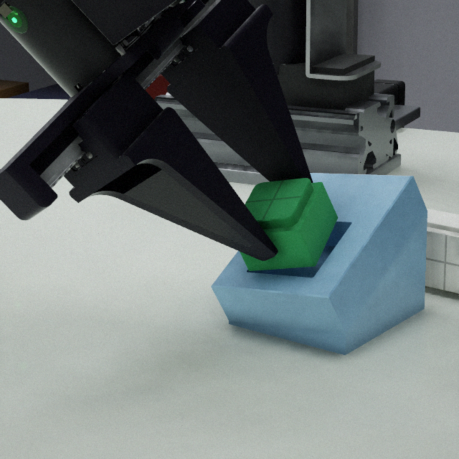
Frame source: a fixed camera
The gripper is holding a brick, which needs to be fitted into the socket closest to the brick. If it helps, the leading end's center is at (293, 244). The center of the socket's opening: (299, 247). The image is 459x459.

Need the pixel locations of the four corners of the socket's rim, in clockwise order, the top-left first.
(286, 218), (352, 222), (313, 277), (245, 272)
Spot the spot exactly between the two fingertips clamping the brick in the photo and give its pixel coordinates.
(291, 231)
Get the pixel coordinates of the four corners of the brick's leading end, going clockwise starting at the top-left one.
(272, 222), (338, 216), (315, 266), (248, 271)
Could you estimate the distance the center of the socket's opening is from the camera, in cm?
60.6 cm
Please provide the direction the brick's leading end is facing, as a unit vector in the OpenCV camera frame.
[0.38, 0.76, 0.52]
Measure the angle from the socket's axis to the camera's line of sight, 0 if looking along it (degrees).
56
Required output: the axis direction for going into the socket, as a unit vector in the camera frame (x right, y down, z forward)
[0.38, 0.76, 0.53]
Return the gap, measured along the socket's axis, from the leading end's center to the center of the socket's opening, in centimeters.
0.2
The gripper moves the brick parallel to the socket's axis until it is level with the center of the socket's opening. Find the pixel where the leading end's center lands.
(295, 247)
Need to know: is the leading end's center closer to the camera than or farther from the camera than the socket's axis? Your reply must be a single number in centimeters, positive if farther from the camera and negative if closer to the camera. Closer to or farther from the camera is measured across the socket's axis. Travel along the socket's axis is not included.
0.1
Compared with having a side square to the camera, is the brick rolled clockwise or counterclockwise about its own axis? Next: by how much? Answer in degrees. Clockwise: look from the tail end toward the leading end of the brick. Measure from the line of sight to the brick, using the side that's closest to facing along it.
34° clockwise
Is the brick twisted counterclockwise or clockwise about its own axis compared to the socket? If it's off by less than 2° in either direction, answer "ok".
Counterclockwise
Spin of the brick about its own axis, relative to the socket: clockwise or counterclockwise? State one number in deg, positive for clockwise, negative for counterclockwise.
-11
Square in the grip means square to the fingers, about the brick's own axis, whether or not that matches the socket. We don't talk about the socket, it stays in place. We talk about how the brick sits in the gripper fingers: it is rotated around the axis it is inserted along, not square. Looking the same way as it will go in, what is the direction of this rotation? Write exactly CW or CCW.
CCW
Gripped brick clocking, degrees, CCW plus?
+13°
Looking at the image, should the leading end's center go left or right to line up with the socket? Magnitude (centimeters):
0.2 cm right
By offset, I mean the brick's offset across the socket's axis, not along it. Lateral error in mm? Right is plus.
-2 mm
